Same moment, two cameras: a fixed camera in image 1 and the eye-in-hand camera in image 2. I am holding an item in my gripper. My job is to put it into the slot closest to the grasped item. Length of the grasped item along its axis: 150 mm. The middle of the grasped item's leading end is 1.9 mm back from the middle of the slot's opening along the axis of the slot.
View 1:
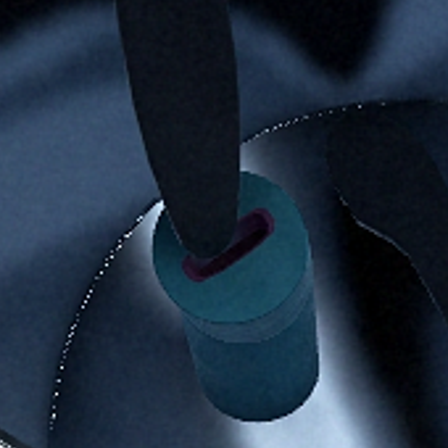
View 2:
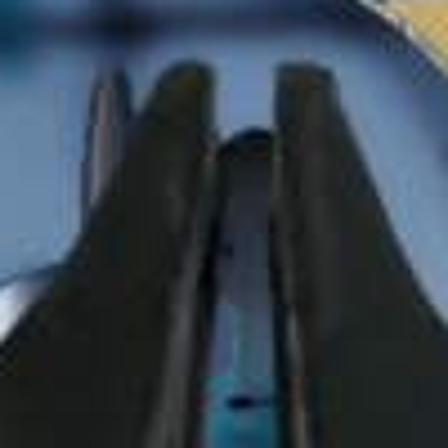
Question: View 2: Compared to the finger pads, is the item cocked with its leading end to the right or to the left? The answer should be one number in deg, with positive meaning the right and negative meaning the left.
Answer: 1
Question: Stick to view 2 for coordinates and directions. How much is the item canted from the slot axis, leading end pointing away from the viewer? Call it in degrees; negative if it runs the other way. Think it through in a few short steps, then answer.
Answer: If it were straight, the item would be seen about 38° from end-on
It's seen about 10° from end-on
Its back end leans 38 - 10 = 28° toward the viewer, so its leading end points away from the viewer
So: 28
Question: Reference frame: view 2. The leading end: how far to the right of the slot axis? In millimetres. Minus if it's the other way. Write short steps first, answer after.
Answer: Leading end at (267, 392), slot at (256, 398)
Gap along the axis ≈ 1.9 mm
Pushed straight in, it lands at (266, 397)
Its miss has a component of 10.2 px to the right
Scale that way ≈ 4.94 px/mm
Offset = 10.2 / 4.94 = 2.1 mm
So: 2.1
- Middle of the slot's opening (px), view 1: (229, 246)
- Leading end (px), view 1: (212, 248)
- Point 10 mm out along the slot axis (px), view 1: (222, 231)
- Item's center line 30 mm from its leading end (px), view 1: (186, 81)
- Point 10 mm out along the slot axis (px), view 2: (259, 371)
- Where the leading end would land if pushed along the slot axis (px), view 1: (214, 251)
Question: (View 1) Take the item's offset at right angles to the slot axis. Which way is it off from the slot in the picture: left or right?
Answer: Left
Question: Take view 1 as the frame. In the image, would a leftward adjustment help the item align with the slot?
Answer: No
